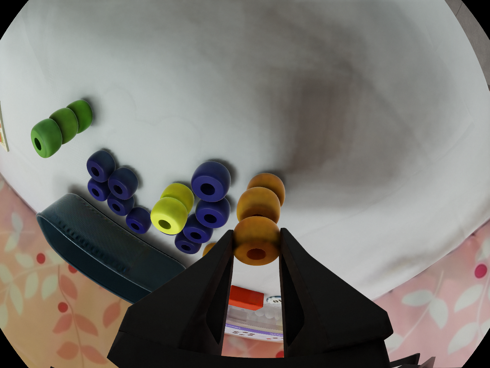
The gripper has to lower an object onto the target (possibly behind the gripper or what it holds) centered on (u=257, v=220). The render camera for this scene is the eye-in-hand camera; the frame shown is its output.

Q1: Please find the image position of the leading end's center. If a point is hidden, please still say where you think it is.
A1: [256, 230]
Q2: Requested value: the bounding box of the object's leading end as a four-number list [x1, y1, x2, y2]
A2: [235, 214, 278, 243]
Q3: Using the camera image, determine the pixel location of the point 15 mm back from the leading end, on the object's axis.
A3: [256, 249]
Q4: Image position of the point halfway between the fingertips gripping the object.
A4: [256, 237]
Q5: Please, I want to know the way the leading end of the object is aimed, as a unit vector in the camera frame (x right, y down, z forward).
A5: [0.06, -0.55, 0.84]
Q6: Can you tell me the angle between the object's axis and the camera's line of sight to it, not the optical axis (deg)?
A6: 46.6°
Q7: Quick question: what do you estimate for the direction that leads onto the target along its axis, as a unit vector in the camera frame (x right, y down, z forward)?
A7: [0.12, -0.60, 0.79]
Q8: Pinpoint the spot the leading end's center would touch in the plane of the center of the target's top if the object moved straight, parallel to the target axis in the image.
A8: [257, 222]
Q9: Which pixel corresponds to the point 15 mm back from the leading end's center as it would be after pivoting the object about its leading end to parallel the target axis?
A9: [254, 250]
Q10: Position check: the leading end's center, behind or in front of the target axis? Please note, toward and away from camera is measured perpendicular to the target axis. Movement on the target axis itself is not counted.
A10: Behind
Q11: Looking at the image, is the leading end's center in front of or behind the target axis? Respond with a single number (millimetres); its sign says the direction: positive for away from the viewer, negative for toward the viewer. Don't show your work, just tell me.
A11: +2.2
